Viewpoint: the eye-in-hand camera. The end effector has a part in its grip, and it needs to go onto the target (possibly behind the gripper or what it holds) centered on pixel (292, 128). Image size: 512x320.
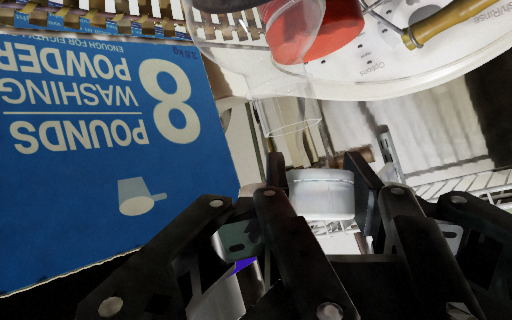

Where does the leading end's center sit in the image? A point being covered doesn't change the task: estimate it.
(317, 174)
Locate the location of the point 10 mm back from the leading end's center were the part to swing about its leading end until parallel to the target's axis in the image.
(323, 196)
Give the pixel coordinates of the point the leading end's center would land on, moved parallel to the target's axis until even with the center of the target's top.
(302, 126)
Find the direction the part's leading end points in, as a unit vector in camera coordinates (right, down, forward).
[0.00, -0.98, 0.20]
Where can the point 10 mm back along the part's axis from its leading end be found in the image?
(317, 197)
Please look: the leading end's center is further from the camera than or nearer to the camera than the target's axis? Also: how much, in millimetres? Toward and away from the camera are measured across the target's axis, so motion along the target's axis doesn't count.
Unclear from this view: probably between 7.0 mm nearer and 6.0 mm further. A closer look or another angle would help.
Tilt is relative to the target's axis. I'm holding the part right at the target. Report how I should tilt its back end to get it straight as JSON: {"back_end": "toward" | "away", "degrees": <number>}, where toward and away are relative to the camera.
{"back_end": "away", "degrees": 9.4}
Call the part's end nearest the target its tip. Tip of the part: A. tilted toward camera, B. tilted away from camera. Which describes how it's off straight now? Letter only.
B
